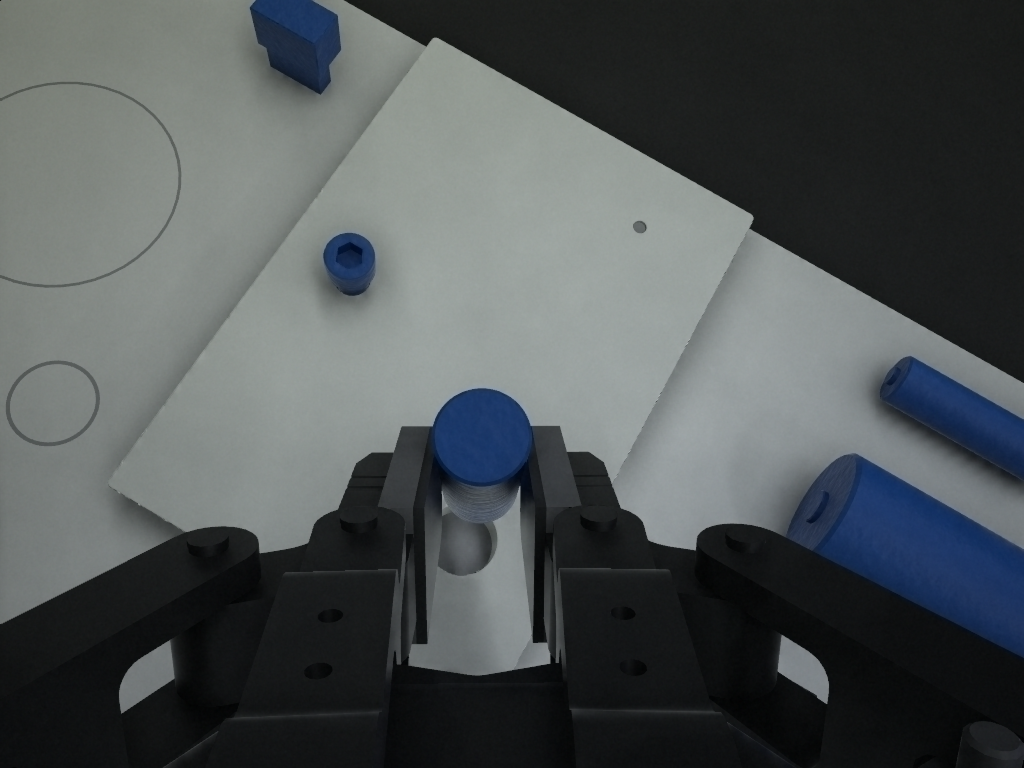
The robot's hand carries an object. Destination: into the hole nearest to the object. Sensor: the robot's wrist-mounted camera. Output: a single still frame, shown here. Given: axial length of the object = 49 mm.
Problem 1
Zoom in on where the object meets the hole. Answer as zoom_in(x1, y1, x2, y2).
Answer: zoom_in(360, 390, 580, 610)
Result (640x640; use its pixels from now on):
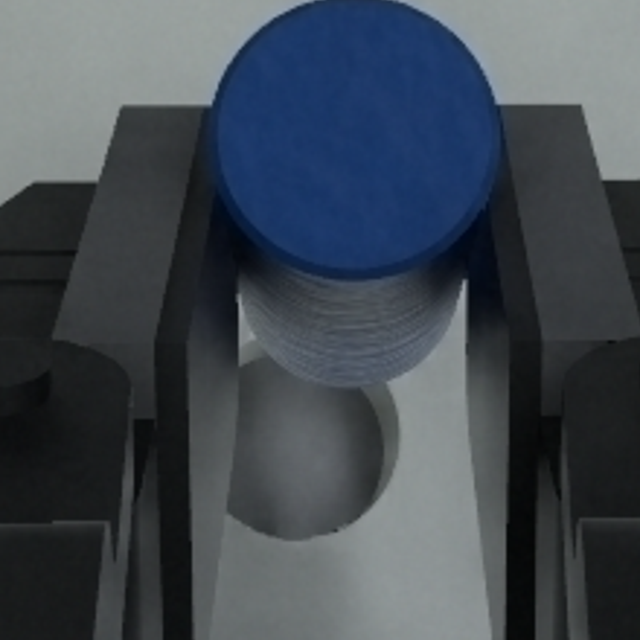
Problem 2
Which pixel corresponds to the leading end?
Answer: [349, 278]
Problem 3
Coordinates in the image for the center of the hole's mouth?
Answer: [296, 433]
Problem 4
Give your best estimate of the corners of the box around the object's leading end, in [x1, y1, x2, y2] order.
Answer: [239, 170, 459, 388]
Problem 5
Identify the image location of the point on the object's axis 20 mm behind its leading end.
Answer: [351, 228]
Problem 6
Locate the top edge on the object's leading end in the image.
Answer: [350, 170]
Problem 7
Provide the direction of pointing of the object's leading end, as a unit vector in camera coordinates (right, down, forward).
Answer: [-0.04, 0.27, 0.96]
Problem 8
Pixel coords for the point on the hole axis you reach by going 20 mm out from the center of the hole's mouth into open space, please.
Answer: [313, 402]
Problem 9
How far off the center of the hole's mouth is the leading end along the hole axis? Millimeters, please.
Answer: Unclear when looking along the axis: about 18 to 41 mm. A side view would help.
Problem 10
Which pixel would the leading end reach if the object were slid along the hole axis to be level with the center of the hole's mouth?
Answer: [319, 341]
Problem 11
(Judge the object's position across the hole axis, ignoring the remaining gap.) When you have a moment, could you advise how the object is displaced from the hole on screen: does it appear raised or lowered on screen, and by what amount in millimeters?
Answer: Raised, 8 mm
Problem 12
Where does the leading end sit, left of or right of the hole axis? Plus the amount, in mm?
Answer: 2 mm right
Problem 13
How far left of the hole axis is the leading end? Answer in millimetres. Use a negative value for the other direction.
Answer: -2
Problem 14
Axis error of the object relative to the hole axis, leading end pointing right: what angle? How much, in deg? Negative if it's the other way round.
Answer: 4.4
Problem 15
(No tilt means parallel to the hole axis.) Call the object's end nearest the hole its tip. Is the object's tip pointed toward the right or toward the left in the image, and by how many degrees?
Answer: Toward the right, 4.4°
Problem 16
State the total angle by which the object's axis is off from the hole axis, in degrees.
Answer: 4.4
